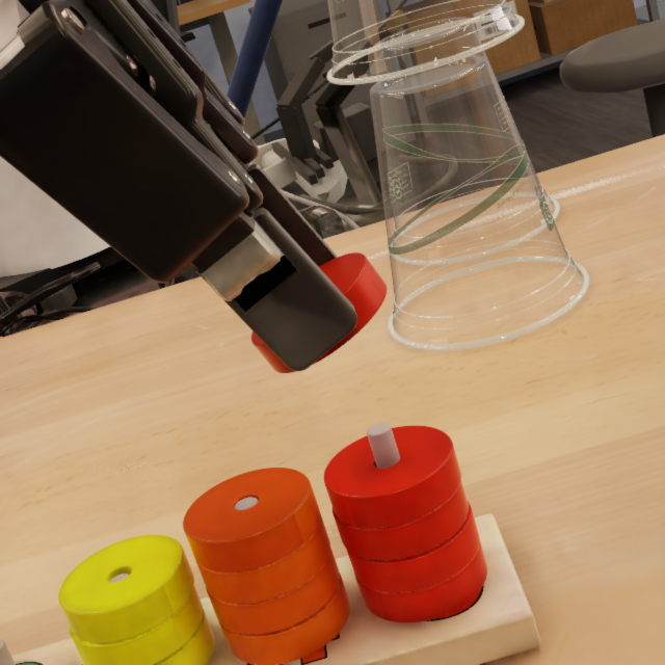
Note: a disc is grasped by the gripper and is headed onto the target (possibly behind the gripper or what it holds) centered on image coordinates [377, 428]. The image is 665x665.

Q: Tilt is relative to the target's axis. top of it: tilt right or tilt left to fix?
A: right
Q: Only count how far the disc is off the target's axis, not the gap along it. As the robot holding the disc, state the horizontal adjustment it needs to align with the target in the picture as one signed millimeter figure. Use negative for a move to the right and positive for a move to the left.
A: -4.0 mm
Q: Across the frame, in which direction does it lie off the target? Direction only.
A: left
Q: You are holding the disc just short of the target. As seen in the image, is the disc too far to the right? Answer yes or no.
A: No
